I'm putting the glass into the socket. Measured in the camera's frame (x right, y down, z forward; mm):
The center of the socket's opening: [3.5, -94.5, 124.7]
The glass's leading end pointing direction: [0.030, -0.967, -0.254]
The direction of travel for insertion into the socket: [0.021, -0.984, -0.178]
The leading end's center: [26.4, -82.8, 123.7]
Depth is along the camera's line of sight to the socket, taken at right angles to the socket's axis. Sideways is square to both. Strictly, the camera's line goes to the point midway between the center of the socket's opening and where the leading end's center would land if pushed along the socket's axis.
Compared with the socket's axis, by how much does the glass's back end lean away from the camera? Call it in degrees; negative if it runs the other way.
4
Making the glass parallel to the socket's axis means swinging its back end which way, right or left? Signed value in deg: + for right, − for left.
1
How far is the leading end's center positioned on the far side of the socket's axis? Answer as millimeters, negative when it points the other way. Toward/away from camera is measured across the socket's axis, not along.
-0.8
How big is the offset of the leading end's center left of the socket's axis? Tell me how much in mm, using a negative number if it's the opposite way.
-23.3
